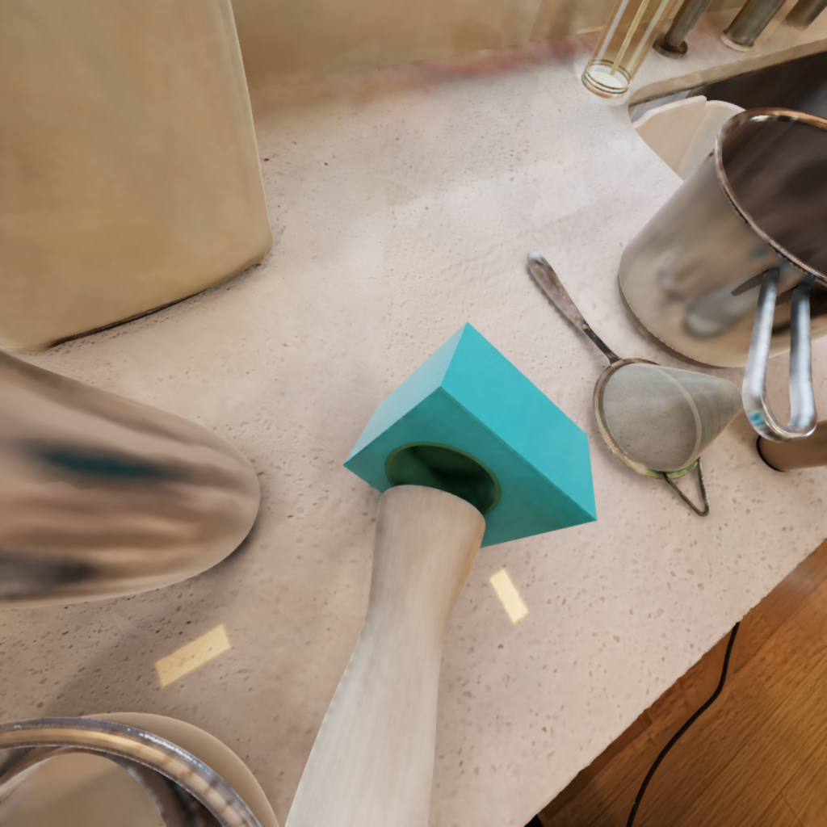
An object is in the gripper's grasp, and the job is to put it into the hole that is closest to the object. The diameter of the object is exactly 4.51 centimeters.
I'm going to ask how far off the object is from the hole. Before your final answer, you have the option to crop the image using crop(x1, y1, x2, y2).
crop(250, 377, 700, 827)
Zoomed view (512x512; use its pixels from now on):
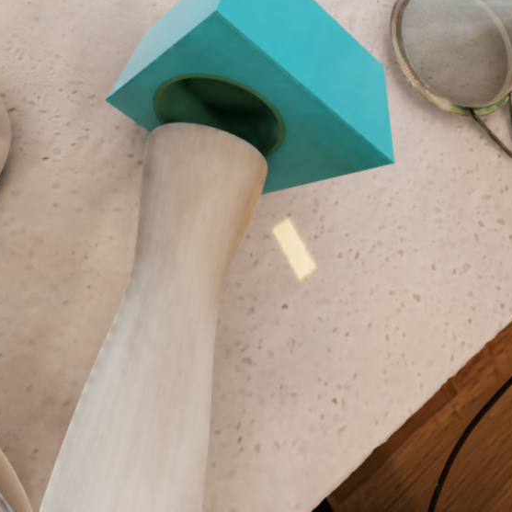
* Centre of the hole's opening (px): (216, 121)
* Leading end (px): (207, 148)
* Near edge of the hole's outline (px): (228, 82)
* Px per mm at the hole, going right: 2.7
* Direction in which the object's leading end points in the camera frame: [0.27, -0.76, 0.59]
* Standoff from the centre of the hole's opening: 6.9 mm
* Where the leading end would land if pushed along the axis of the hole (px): (212, 133)
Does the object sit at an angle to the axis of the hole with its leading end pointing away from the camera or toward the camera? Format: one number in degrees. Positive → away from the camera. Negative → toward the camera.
-9
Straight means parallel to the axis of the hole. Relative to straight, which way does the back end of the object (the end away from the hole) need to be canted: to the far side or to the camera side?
Camera side
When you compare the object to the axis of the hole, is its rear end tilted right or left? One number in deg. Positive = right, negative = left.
3
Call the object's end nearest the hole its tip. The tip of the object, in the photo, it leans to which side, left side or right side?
left
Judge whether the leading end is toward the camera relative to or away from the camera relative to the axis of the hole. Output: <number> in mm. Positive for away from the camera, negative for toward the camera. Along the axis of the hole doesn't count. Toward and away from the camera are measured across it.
8.3
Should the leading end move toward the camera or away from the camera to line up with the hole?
Toward
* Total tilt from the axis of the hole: 9°
